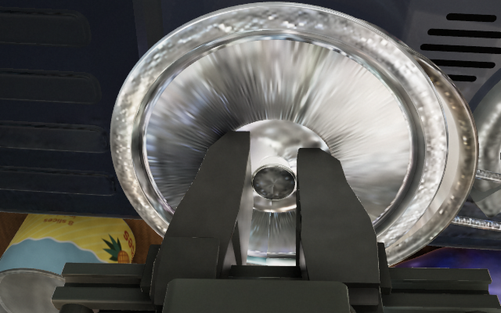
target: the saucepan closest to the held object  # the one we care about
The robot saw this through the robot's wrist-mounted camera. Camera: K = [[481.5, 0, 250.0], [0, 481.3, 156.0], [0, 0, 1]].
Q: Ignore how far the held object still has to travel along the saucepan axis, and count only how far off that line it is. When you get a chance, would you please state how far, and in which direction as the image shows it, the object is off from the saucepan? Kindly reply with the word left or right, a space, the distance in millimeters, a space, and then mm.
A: left 12 mm
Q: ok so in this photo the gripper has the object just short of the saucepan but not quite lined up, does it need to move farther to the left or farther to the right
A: farther to the right
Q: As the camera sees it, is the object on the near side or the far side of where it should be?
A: the near side
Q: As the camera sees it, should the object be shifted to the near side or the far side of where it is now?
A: the far side
